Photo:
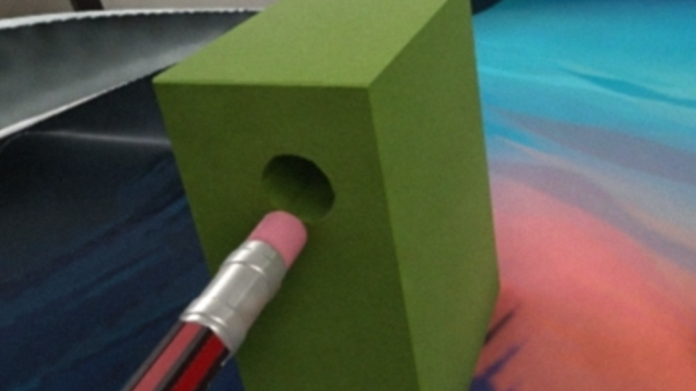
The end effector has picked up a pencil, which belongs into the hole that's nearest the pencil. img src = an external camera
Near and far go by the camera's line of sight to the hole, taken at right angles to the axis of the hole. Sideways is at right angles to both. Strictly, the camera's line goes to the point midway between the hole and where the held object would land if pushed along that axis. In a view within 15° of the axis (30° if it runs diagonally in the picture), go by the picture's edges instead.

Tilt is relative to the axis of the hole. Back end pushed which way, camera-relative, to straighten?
Toward the camera.

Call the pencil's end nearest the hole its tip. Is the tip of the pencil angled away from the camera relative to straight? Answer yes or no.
no

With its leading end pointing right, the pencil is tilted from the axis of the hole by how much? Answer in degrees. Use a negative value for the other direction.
-2

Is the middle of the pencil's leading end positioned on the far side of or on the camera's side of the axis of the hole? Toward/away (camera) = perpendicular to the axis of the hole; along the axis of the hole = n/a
far side

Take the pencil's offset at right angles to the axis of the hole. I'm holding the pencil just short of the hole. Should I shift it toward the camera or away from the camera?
I should shift it toward the camera.

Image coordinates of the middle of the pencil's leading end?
(287, 228)

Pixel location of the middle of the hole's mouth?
(297, 189)

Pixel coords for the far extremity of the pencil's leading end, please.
(276, 240)

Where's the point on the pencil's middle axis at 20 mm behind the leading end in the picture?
(209, 331)

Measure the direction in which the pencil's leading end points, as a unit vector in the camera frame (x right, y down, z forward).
[0.26, -0.43, 0.86]

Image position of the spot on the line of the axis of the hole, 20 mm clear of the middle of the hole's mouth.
(218, 281)

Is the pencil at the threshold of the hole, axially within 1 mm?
yes

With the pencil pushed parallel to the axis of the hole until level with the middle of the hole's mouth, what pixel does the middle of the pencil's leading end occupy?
(289, 224)

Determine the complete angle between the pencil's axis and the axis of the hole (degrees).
3°
